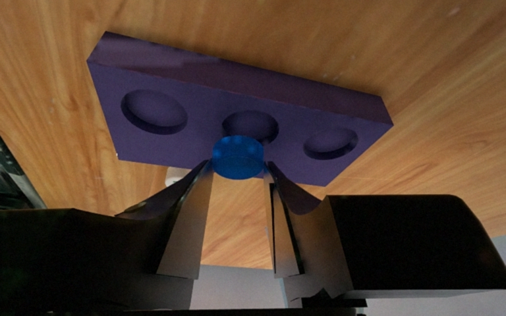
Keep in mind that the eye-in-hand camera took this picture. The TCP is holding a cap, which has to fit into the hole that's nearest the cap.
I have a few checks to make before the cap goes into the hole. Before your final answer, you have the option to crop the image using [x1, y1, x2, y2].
[160, 60, 310, 210]
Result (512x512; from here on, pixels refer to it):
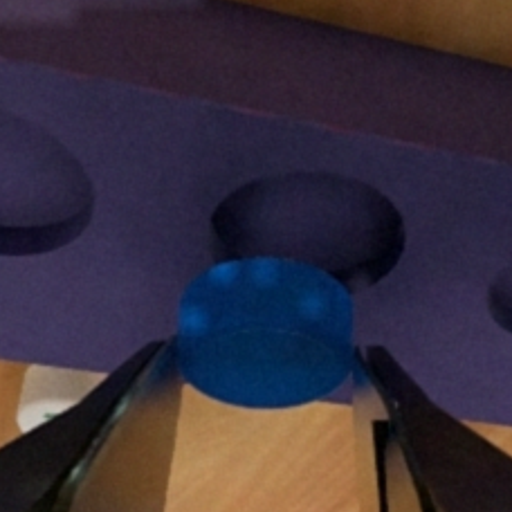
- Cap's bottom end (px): [266, 312]
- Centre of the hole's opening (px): [306, 242]
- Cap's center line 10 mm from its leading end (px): [265, 360]
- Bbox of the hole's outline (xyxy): [207, 170, 405, 302]
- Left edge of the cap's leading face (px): [179, 311]
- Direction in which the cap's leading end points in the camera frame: [-0.02, -0.83, 0.56]
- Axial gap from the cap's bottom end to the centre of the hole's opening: 14 mm
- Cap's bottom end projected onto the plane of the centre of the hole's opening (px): [268, 251]
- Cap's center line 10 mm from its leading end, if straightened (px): [265, 360]
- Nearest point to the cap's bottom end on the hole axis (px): [306, 303]
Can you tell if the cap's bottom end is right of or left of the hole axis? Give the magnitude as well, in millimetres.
Left, 7 mm
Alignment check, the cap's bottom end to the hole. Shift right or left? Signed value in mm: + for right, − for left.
7
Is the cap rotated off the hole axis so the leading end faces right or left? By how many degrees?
0 deg
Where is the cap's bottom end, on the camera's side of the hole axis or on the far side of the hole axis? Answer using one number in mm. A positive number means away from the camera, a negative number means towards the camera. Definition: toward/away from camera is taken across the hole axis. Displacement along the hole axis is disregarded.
3
